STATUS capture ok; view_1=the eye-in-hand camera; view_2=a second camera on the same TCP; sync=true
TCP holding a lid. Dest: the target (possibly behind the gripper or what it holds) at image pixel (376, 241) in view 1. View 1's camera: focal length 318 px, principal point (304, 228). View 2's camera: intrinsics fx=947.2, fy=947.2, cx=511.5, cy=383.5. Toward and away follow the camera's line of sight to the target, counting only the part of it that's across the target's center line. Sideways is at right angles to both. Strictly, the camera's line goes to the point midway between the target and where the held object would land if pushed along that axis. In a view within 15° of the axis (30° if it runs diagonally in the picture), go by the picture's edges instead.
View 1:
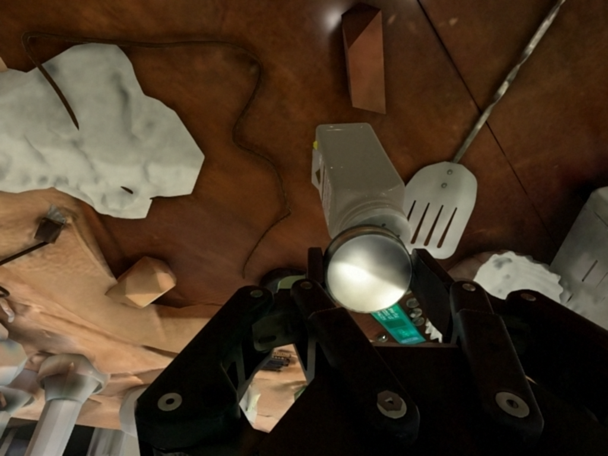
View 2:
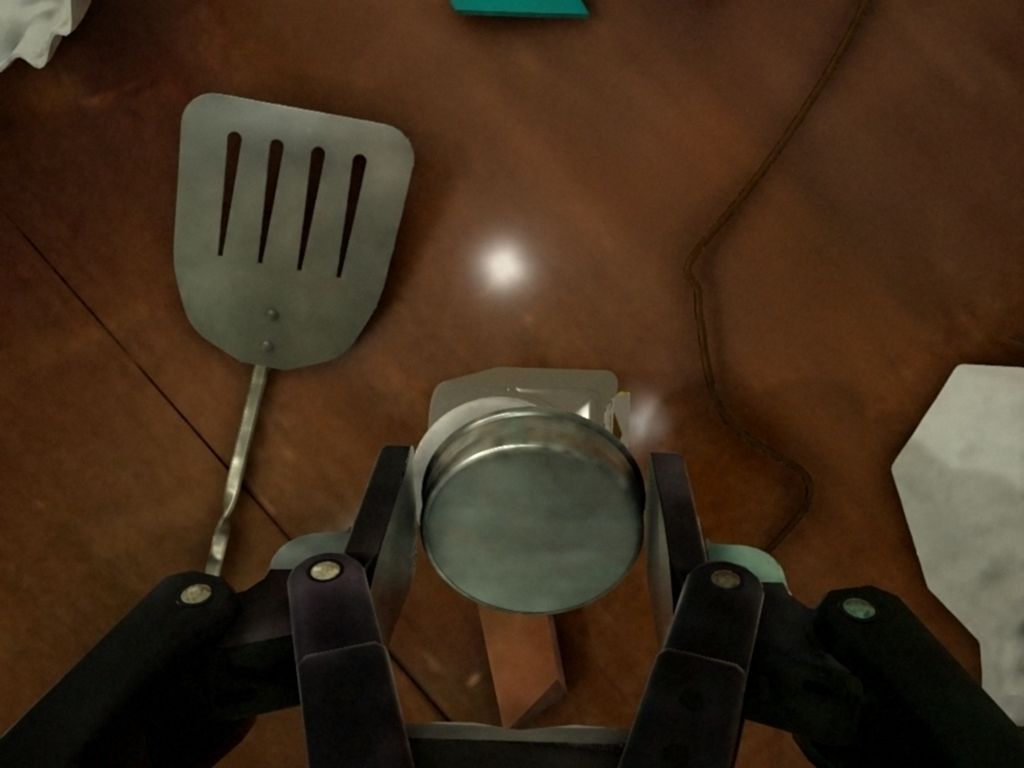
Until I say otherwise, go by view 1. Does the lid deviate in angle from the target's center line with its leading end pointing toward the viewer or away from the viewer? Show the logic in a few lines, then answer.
Leading end at (364, 265)
10 mm back along its center line: (368, 273)
If it were straight, that would be at (370, 280)
The difference has a component of 5.7 px toward the viewer
At about 1.21 px/mm, that's 5.7 / 1.21 = 4.7 mm
Its tail end leans asin(4.7 / 10) = 28° that way, so its leading end points away from the viewer
Final answer: Away

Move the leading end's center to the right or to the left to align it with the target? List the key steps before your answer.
Leading end at (364, 265), target at (376, 241)
Gap along the axis ≈ 15.2 mm
Pushed straight on, it lands at (357, 244)
Its miss has a component of 19.0 px to the left
Scale that way ≈ 1.84 px/mm
Offset = 19.0 / 1.84 = 10.3 mm
Final answer: Right

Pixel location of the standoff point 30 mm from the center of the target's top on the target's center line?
(394, 285)

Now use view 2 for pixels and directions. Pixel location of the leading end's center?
(532, 498)

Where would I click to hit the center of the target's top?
(494, 487)

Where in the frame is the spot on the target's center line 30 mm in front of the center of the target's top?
(464, 516)

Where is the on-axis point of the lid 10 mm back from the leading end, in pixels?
(531, 531)

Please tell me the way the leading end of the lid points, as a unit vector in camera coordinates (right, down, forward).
[0.04, -0.52, 0.85]

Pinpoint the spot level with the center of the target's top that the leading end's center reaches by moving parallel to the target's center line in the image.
(543, 485)

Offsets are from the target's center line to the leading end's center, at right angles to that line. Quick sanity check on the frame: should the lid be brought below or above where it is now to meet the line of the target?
Below

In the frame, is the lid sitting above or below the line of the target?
Above

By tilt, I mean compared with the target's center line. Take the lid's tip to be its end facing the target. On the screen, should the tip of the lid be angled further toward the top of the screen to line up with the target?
No

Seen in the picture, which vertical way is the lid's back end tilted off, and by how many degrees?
Down, 27°
